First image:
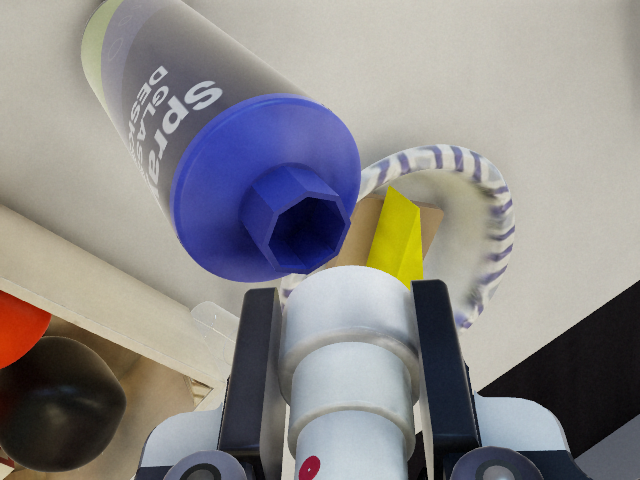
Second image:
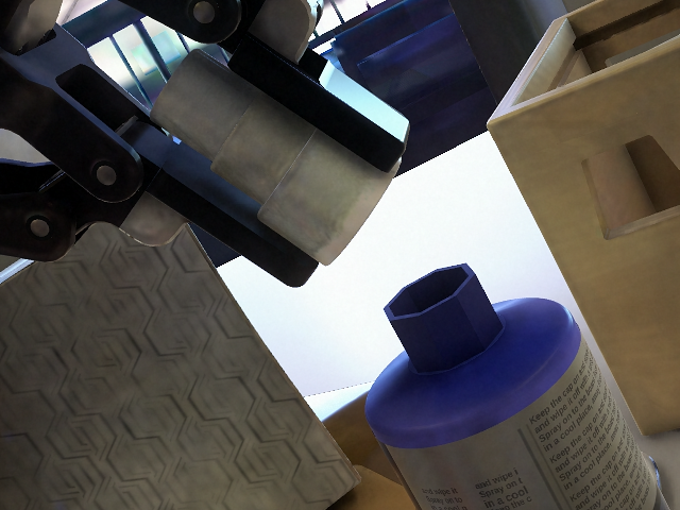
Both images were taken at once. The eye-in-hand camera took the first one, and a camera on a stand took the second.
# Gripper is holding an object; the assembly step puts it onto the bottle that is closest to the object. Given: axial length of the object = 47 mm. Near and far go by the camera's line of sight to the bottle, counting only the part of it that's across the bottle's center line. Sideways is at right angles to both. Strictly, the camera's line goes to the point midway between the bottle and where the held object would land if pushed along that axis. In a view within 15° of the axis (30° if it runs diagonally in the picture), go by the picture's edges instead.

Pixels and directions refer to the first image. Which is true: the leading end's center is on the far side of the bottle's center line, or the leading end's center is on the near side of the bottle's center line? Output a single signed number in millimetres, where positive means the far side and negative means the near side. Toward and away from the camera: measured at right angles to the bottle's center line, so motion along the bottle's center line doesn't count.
4.4

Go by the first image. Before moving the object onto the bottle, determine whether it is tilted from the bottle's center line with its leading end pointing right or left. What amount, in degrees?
24.8° right

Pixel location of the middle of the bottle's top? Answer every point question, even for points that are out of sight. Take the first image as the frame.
(308, 234)

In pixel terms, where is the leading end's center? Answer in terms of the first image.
(350, 318)

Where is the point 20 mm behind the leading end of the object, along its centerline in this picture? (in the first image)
(352, 394)

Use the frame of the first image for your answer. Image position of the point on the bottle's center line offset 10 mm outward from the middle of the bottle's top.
(328, 256)

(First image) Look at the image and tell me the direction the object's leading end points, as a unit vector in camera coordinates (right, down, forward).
[0.02, -0.58, 0.82]

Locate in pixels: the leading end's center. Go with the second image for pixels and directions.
(364, 212)

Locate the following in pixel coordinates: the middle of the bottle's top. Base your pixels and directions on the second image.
(428, 290)

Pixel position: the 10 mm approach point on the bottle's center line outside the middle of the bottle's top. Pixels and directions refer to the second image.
(407, 251)

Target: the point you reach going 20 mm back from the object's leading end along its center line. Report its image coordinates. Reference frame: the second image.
(283, 156)

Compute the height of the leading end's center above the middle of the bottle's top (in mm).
23.4

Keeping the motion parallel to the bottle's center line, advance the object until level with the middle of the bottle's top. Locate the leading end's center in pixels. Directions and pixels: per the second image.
(415, 306)

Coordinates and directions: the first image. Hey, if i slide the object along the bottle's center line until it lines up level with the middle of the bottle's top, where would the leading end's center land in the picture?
(301, 260)

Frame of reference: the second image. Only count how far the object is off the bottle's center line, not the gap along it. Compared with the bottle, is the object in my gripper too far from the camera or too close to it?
It's too close to the camera.
